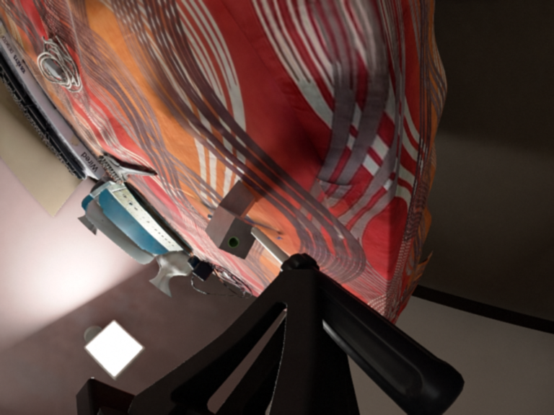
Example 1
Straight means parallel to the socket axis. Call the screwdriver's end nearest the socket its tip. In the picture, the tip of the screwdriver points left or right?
left
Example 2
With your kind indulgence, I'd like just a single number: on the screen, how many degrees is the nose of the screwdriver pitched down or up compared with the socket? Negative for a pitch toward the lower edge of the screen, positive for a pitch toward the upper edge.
+8°
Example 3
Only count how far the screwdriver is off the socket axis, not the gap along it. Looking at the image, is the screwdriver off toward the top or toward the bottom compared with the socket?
It's off toward the top of the image.
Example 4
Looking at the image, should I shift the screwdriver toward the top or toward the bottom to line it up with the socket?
Shift it toward the bottom of the image.
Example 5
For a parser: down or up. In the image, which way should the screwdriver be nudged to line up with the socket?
down
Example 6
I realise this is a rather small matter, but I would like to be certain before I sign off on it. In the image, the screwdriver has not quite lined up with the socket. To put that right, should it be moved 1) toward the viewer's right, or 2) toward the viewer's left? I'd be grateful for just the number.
2
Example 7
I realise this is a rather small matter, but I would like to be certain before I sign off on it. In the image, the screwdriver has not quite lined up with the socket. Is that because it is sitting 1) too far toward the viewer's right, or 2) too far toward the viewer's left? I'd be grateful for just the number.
1
